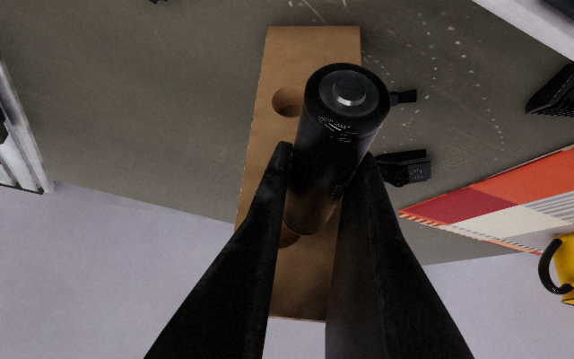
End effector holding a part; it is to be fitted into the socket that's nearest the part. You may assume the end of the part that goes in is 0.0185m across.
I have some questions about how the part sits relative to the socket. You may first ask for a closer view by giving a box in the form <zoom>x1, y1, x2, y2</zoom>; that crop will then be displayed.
<zoom>200, 80, 400, 280</zoom>
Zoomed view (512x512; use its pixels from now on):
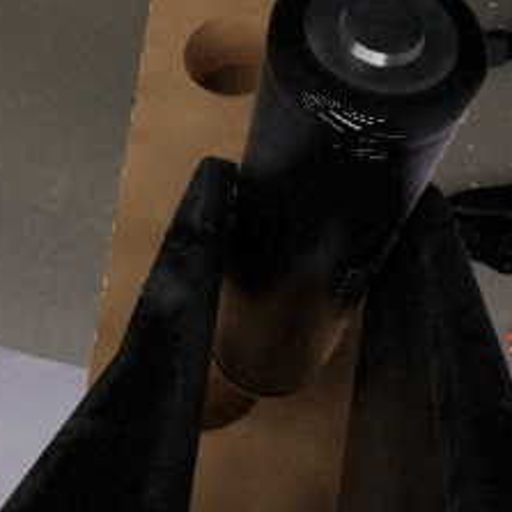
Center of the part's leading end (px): (266, 343)
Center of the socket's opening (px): (202, 368)
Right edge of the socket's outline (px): (265, 355)
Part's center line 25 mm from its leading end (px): (294, 269)
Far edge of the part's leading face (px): (255, 289)
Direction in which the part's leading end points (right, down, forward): [-0.09, 0.47, 0.88]
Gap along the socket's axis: 5 mm
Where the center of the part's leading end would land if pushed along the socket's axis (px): (267, 353)
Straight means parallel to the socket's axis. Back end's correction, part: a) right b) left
b
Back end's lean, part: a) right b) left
a
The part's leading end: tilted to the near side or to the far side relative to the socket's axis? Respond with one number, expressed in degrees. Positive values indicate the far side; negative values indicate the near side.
0
